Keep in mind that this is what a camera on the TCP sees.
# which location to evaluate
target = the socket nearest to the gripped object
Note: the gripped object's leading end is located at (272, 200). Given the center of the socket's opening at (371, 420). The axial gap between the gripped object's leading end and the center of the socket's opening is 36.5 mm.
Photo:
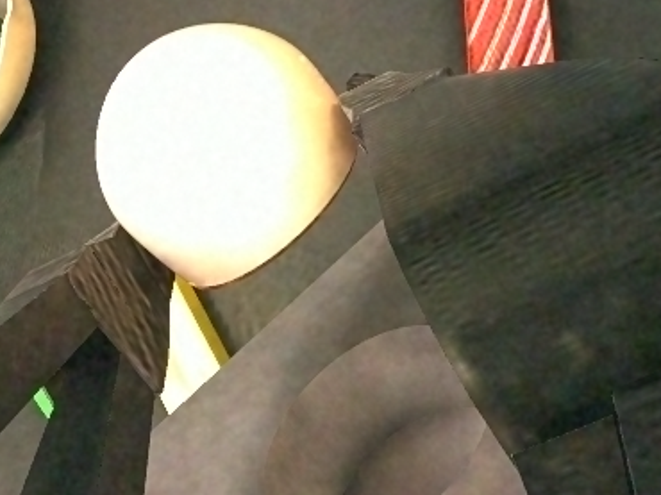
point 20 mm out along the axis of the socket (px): (303, 321)
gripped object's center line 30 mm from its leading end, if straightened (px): (167, 46)
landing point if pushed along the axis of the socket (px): (390, 374)
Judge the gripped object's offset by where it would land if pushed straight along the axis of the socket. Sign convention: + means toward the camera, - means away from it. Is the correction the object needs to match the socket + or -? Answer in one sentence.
The correction is +.
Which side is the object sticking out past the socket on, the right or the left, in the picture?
right
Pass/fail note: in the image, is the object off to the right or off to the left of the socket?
Off to the right
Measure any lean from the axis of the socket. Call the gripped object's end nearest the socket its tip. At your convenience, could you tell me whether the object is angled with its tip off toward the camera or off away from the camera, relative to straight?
Away
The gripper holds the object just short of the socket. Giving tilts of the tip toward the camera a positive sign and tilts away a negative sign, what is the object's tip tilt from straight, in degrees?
-4°
